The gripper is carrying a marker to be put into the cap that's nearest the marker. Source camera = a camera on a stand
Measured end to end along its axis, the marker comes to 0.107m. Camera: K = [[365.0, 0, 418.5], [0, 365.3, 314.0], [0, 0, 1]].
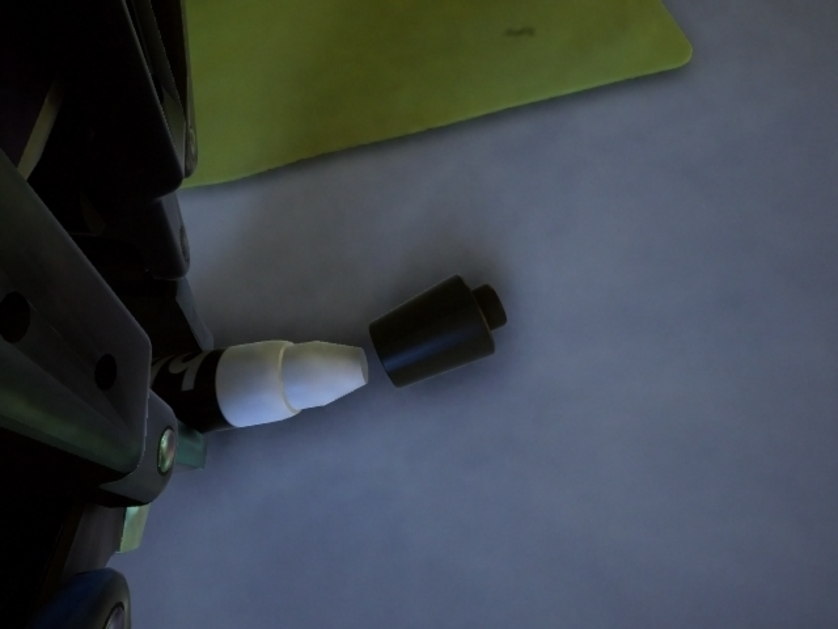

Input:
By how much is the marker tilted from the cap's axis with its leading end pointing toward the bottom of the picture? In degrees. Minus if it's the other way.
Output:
15.7
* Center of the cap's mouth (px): x=384, y=355
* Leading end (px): x=364, y=365
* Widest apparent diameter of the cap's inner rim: 65 px
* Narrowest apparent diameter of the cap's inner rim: 10 px
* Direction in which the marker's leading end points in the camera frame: [0.99, -0.16, -0.02]
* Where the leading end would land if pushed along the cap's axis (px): x=384, y=356
